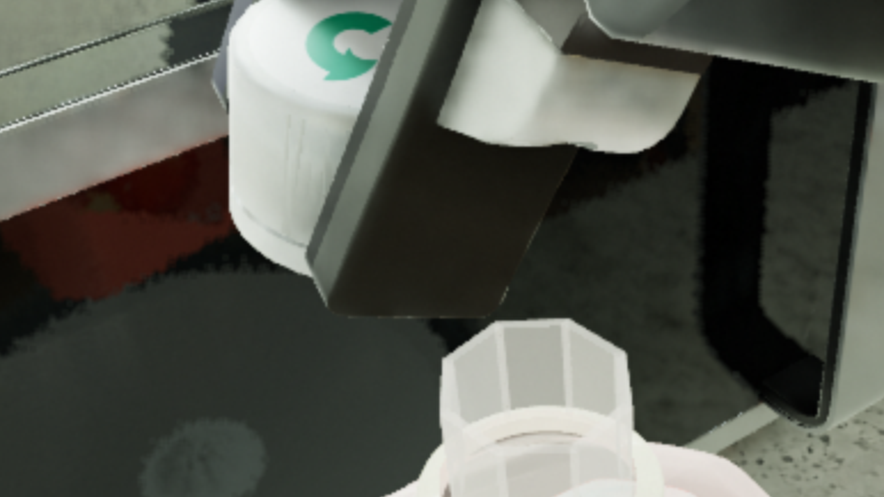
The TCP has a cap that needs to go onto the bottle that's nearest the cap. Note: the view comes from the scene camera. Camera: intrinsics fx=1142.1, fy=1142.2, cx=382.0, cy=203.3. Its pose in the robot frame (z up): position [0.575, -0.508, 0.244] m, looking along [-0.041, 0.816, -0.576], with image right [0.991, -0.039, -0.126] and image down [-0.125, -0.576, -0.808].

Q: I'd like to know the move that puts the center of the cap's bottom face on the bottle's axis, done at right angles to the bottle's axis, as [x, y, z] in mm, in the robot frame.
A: [17.8, -6.8, 0.0]

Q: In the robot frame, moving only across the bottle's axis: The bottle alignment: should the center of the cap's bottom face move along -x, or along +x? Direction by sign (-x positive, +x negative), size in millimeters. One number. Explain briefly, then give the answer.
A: Move right ≈ 17.8 mm, along [1.00, -0.01, 0.00]
Move farther from the camera ≈ -6.6 mm, along [0.01, 1.00, 0.00]
x: 17.8 × 1.0 + -6.6 × 0.01 = 17.7 mm
Final answer: -17.7

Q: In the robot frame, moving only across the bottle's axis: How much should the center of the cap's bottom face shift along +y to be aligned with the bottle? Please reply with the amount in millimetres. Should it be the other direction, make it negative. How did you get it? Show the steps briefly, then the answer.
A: Move right ≈ 17.8 mm, along [1.00, -0.01, 0.00]
Move farther from the camera ≈ -6.6 mm, along [0.01, 1.00, 0.00]
y: 17.8 × -0.01 + -6.6 × 1.0 = -6.8 mm
Final answer: -6.8

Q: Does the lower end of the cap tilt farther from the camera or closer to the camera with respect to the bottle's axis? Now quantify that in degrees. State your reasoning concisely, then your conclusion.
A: If it were straight, the cap would be seen about 55° from end-on
It's seen about 50° from end-on
Its upper end leans 55 - 50 = 5° closer to the camera, so its lower end points farther from the camera
Final answer: Farther, 5 deg

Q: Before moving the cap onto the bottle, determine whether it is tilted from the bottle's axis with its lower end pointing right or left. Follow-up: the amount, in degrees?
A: Left, 9 deg

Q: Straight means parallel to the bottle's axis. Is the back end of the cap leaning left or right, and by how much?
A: Right, 9°

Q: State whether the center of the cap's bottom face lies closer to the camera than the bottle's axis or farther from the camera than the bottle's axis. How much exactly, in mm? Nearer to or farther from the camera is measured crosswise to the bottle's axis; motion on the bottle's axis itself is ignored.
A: Farther, 6.6 mm

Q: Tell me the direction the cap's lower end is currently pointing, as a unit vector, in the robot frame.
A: [-0.16, 0.08, -0.98]
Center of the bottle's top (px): [534, 382]
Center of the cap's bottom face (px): [365, 202]
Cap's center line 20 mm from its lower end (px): [371, 59]
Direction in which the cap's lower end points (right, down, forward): [-0.04, 0.77, 0.64]
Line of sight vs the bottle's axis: 45 deg
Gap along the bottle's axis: 26.0 mm
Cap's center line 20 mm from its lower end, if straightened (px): [341, 54]
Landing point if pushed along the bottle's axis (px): [392, 362]
